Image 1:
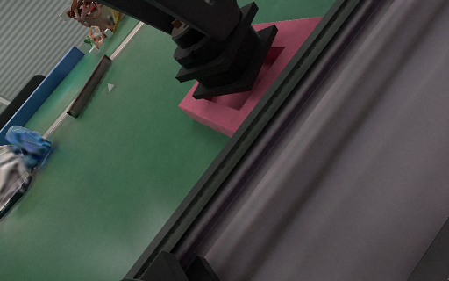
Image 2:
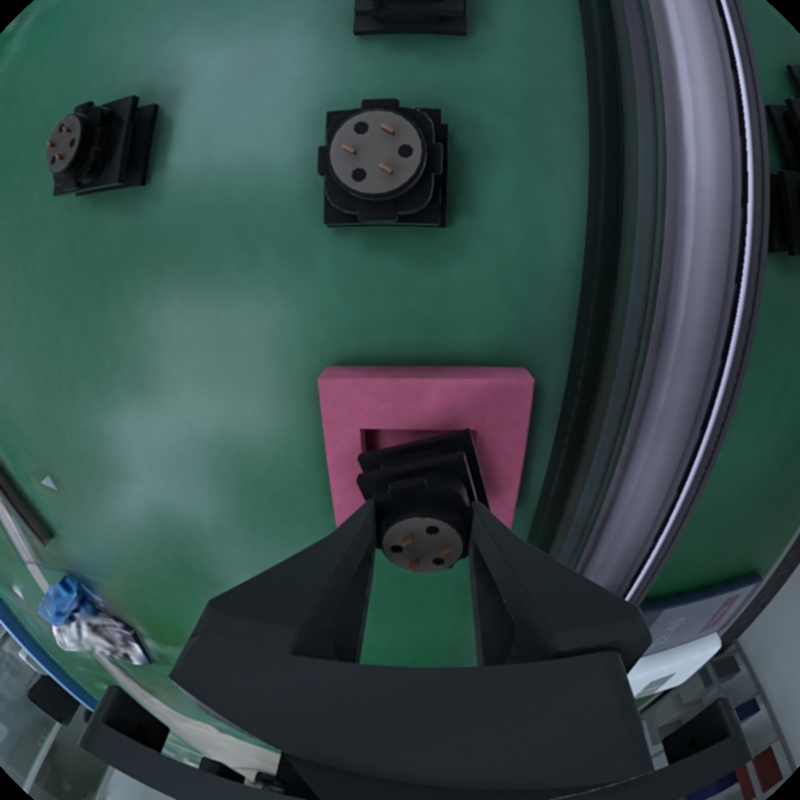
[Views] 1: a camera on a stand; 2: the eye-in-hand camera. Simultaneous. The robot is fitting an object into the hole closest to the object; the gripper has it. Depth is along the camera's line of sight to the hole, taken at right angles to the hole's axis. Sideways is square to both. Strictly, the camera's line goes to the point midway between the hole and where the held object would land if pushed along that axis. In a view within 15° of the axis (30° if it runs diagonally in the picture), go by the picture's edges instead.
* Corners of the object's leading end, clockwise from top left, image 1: (222, 50), (278, 29), (251, 91), (195, 100)

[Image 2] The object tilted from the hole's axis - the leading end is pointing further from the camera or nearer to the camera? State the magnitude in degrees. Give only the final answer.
Nearer, 1 degree
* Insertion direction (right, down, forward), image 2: [0.06, -0.39, 0.92]

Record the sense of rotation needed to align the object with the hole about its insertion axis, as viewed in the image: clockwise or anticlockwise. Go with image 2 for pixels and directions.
clockwise

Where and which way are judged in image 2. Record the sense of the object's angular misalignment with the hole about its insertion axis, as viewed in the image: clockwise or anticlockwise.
anticlockwise
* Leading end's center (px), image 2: (427, 484)
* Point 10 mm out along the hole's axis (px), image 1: (226, 62)
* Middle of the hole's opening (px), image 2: (418, 475)
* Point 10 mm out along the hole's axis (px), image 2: (417, 489)
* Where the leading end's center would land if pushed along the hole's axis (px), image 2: (427, 475)
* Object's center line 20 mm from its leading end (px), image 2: (425, 516)
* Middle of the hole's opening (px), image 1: (236, 74)
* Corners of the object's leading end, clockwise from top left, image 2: (358, 453), (469, 427), (491, 510), (392, 529)
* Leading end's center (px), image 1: (234, 67)
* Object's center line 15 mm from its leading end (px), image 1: (217, 47)

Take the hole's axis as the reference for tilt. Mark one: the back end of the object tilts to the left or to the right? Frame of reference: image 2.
left

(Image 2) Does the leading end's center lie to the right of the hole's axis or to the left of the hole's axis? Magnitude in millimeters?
Right, 4 mm
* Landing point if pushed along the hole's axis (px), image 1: (240, 74)

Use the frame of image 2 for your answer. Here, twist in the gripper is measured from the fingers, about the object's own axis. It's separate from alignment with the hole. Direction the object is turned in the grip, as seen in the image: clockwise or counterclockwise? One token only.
counterclockwise
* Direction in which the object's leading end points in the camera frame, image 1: [0.62, 0.51, 0.59]
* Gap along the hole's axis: 6 mm
